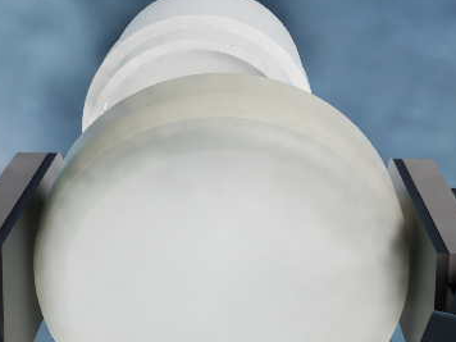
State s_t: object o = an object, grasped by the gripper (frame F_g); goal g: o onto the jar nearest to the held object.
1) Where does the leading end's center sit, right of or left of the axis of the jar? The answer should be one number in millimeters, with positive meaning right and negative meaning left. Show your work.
Leading end at (223,234), jar at (197,147)
Gap along the axis ≈ 38.5 mm
Pushed straight on, it lands at (227,148)
Its miss has a component of 30.3 px right
Scale that way ≈ 5.05 px/mm
Offset = 30.3 / 5.05 = 6.0 mm
=> 6.0
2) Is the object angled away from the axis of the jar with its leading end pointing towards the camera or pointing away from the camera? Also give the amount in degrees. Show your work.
If it were straight, the object would be seen about 25° from end-on
It's seen about 32° from end-on
Its back end leans 32 - 25 = 7° away from the camera, so its leading end points towards the camera
=> Towards, 7 degrees
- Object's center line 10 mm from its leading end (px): (221,272)
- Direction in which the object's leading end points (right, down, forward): [0.00, -0.28, 0.96]
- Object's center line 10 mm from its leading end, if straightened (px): (222,265)
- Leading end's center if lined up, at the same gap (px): (184,233)
